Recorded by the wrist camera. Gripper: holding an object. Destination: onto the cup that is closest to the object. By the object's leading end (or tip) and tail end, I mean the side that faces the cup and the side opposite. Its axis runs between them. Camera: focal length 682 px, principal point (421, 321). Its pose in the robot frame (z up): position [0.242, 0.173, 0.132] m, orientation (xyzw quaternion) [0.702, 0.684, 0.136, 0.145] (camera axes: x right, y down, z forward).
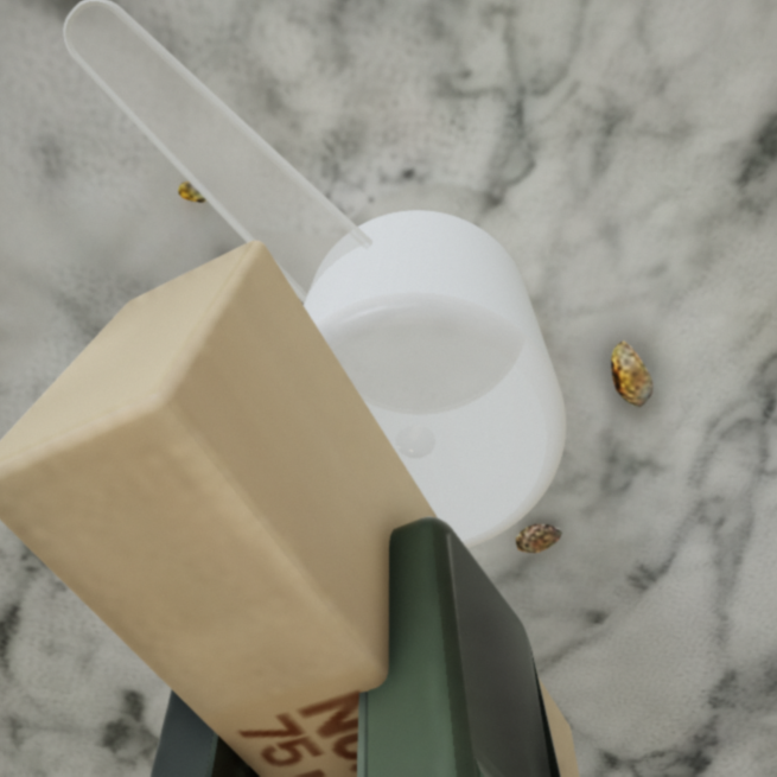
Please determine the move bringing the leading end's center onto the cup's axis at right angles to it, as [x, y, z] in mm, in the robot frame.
[2.6, 2.3, 0.0]
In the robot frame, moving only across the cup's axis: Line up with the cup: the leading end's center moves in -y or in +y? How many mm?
2.3 mm +y
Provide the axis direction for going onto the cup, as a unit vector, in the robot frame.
[0.00, 0.00, -1.00]
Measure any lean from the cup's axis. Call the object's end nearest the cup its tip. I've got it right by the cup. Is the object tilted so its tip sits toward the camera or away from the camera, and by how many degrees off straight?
Tip toward the camera, 4°
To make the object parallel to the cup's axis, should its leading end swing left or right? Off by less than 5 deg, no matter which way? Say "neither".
neither
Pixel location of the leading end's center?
(388, 551)
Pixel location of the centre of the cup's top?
(414, 444)
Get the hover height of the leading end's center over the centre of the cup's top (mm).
24.8
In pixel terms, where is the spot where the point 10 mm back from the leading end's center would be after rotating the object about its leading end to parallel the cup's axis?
(383, 623)
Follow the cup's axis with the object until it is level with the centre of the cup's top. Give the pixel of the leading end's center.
(397, 430)
